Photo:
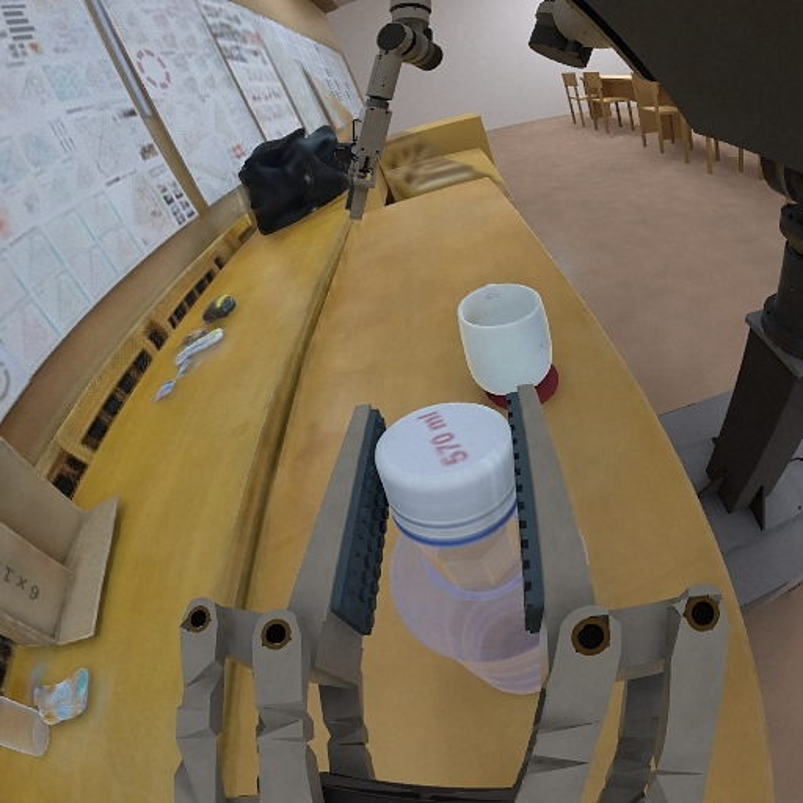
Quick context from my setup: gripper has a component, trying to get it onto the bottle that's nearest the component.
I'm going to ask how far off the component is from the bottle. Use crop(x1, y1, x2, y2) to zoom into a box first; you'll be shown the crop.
crop(380, 380, 600, 600)
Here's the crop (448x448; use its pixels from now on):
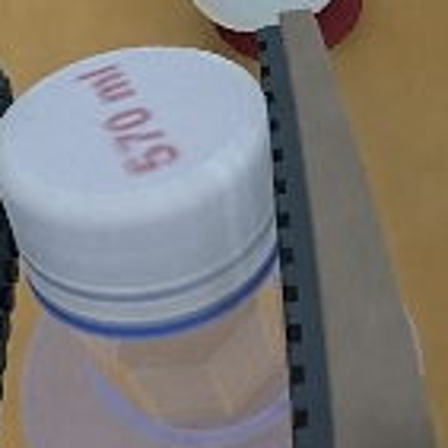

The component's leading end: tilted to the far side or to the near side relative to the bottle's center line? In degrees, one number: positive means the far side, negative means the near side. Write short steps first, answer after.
If it were straight, the component would be seen about 34° from end-on
It's seen about 47° from end-on
Its upper end leans 47 - 34 = 13° to the far side, so its leading end points to the near side
Answer: -13

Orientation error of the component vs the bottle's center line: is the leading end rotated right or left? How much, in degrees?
Left, 10°

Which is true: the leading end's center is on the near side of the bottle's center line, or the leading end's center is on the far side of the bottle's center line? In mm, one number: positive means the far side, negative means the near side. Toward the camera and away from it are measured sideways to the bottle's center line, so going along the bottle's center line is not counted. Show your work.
Leading end at (152, 242), bottle at (166, 286)
Gap along the axis ≈ 5.9 mm
Pushed straight on, it lands at (162, 264)
Its miss has a component of 21.8 px to the far side
Scale that way ≈ 6.24 px/mm
Offset = 21.8 / 6.24 = 3.5 mm
Answer: 3.5
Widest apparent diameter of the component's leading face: 260 px
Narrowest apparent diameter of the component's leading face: 177 px
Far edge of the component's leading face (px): (113, 172)
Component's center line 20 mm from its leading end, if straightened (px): (110, 153)
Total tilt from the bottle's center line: 16°
